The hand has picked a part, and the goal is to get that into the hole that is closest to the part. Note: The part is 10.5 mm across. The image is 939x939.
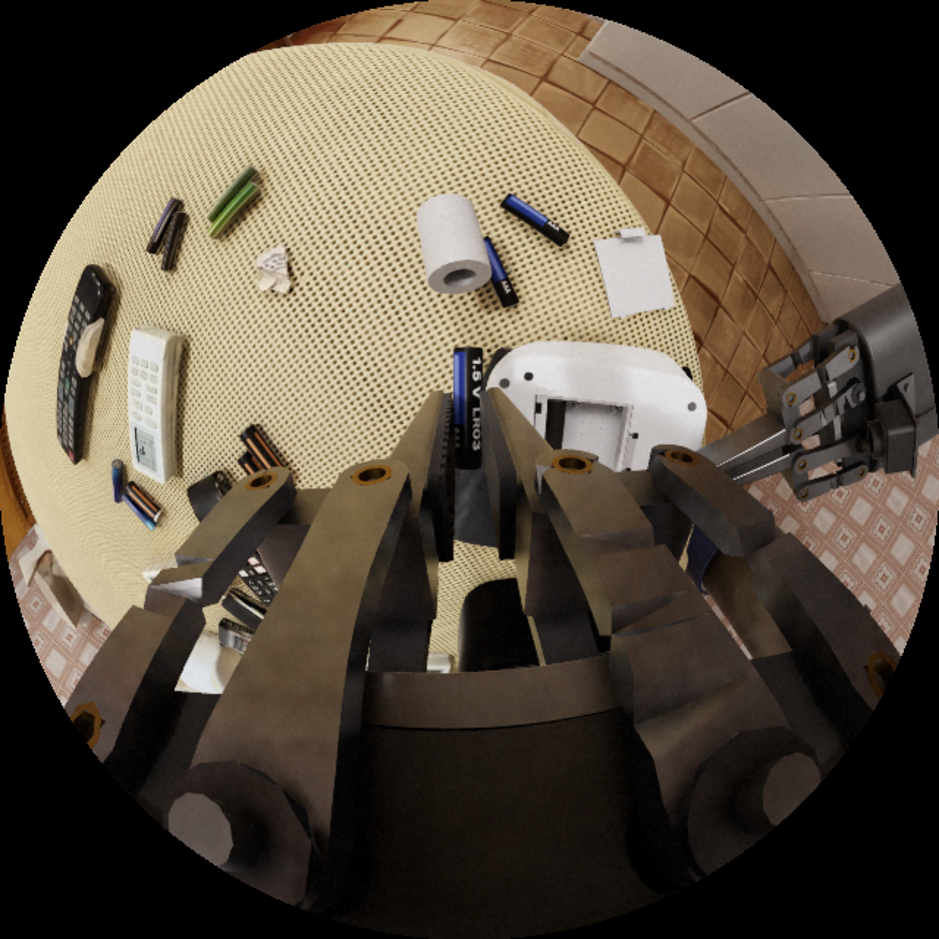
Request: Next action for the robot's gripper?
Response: Swing the part's back end 11° right and 13° to the near side, pivoting on its leading end. Shift the part 2.3 mm right. Then slide it straight in.

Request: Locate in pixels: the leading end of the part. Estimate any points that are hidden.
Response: (468, 347)

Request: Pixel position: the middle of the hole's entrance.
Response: (460, 278)

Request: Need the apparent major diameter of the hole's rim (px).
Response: 34 px

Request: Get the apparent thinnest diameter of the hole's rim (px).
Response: 17 px

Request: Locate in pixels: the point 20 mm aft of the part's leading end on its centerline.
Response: (468, 403)

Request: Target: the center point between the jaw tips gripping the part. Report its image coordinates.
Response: (467, 420)

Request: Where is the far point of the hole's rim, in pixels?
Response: (461, 286)

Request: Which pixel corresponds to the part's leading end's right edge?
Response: (483, 347)

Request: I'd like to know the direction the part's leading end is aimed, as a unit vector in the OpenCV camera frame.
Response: [0.00, -0.97, -0.26]

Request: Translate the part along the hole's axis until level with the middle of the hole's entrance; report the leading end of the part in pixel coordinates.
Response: (454, 278)

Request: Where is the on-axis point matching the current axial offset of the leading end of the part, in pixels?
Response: (474, 346)

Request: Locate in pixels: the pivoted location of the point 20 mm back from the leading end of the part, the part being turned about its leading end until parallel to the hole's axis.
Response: (478, 401)

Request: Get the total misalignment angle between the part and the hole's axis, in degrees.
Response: 17°
